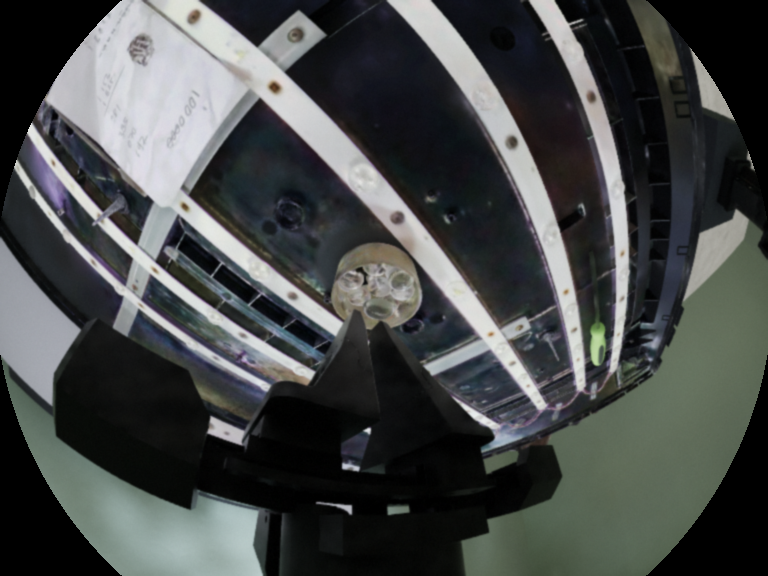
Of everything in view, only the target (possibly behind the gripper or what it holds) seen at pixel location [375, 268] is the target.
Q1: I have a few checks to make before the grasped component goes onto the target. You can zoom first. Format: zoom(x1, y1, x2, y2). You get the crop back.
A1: zoom(320, 240, 420, 340)
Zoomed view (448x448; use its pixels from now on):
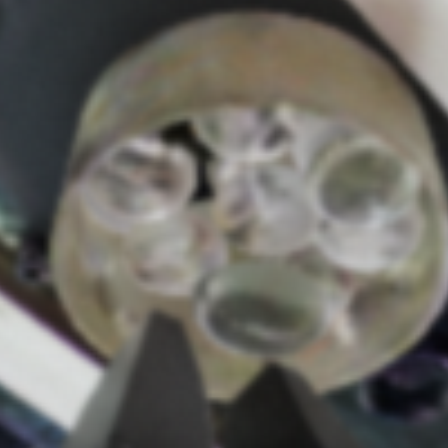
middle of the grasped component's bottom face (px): x=262, y=301
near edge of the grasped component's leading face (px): x=259, y=260
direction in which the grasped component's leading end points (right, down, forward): [0.10, -0.79, 0.60]
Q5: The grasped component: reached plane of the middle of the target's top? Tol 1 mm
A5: no
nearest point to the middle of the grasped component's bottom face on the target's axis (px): x=253, y=301
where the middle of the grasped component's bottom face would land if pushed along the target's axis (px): x=257, y=127
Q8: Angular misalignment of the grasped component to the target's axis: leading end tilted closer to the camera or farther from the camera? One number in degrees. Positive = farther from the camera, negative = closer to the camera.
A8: -12.1
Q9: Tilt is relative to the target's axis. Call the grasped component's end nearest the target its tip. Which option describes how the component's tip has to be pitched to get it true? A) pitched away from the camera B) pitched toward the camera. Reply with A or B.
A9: A
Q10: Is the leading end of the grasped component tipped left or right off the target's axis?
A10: right
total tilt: 14.3°
